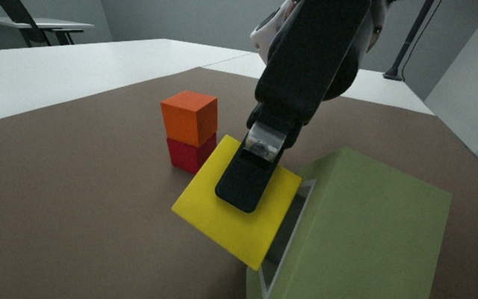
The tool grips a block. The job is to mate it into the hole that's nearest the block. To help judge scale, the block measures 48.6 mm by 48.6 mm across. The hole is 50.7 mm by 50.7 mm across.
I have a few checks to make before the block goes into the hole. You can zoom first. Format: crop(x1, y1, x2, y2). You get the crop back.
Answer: crop(160, 119, 340, 299)
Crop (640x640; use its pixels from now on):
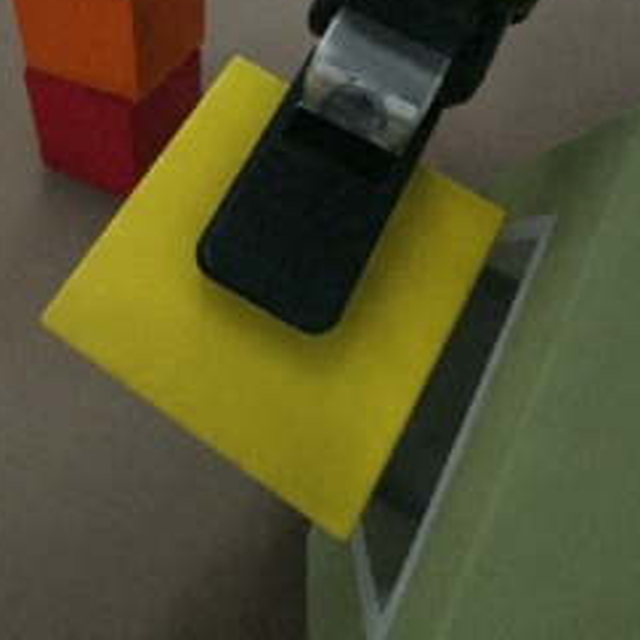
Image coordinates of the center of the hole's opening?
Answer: (428, 382)
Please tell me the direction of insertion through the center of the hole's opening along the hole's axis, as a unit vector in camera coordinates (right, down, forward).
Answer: [0.89, 0.44, -0.15]
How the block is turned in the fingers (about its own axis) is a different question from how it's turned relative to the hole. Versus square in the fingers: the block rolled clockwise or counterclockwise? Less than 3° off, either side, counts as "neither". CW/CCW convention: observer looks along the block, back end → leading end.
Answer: neither
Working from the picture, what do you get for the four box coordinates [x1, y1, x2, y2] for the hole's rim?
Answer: [352, 237, 540, 620]
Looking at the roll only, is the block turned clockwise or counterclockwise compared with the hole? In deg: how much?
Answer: counterclockwise, 9°
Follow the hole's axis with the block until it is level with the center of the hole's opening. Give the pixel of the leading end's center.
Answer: (429, 379)
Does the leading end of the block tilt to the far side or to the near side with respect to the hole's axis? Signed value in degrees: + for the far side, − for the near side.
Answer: 0
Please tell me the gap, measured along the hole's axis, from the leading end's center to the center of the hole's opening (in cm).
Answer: 0.53 cm
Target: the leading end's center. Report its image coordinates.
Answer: (400, 364)
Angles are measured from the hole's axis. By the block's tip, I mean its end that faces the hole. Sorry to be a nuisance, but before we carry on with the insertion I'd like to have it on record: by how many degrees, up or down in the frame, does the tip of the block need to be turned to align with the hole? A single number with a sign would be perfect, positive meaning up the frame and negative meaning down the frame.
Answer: +5°
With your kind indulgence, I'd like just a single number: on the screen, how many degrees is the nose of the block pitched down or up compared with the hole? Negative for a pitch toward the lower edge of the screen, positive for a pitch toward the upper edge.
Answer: -5°
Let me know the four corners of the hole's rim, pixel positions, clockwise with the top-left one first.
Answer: (455, 249), (540, 237), (381, 620), (352, 482)
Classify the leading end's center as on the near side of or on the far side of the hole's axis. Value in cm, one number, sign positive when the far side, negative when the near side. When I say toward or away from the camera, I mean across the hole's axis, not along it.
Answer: 0.05
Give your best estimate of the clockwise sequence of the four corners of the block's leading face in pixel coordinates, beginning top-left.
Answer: (429, 262), (511, 212), (347, 547), (315, 479)
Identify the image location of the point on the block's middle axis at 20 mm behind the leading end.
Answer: (299, 298)
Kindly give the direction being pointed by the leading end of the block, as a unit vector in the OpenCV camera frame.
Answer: [0.85, 0.50, -0.18]
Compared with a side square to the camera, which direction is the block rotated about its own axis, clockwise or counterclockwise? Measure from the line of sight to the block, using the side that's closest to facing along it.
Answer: counterclockwise
